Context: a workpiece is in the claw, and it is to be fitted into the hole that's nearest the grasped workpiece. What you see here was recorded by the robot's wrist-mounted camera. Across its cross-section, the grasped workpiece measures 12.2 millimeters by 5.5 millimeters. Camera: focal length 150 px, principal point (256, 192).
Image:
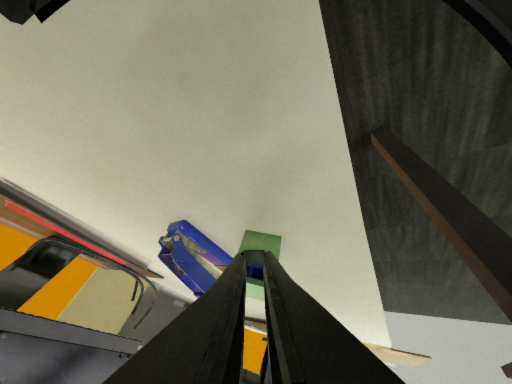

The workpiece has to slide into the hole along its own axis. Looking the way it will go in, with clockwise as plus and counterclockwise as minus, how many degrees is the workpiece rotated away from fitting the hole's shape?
-13.1°
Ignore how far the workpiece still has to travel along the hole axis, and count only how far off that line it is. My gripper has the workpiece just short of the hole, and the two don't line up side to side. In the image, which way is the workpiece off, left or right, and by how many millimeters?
Left, 2.8 mm
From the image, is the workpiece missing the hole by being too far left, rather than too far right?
Yes
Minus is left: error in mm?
-2.8 mm
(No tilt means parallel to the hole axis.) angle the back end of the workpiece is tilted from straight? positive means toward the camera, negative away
+7.9°
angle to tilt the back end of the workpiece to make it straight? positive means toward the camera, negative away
-7.9°
